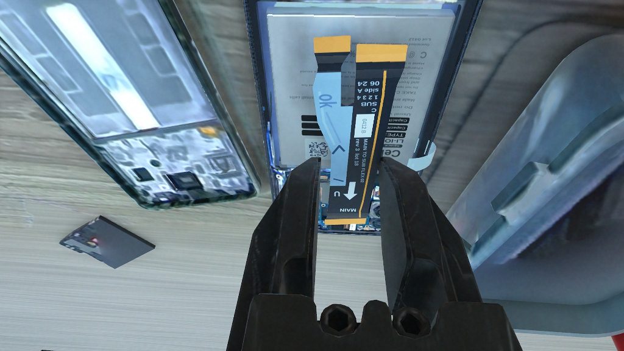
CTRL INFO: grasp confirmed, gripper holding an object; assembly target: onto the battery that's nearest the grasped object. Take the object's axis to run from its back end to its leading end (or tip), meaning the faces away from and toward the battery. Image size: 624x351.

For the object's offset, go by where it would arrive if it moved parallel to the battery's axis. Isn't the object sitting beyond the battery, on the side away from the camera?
Yes
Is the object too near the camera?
No
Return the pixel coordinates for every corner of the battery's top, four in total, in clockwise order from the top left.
x=263, y=12, x=457, y=13, x=411, y=168, x=281, y=165
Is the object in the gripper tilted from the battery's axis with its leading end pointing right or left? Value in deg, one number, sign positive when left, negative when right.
0
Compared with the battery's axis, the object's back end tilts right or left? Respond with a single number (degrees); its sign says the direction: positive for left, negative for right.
0
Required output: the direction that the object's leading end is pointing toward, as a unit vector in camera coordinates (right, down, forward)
[0.04, -0.78, 0.62]
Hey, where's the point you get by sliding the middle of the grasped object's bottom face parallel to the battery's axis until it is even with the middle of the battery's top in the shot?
x=352, y=118
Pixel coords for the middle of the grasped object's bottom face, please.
x=354, y=157
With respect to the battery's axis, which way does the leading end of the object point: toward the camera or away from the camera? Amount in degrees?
3° toward
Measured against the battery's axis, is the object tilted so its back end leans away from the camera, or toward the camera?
away
